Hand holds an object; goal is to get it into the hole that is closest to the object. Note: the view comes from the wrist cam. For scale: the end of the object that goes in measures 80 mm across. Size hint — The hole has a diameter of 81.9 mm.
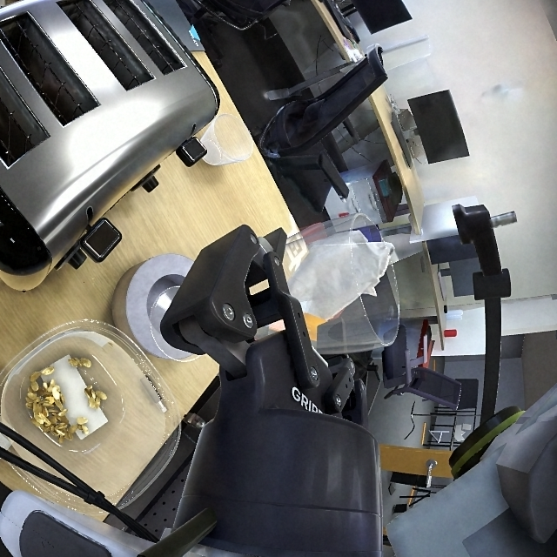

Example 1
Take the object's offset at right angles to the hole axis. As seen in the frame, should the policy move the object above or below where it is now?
Above
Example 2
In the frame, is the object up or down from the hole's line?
It's down from the line in the frame.
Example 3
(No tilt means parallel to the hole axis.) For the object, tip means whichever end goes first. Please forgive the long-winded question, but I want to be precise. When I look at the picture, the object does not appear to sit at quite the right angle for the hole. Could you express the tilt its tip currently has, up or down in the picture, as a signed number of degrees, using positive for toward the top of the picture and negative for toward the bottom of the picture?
-7°
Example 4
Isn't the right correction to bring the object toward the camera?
No
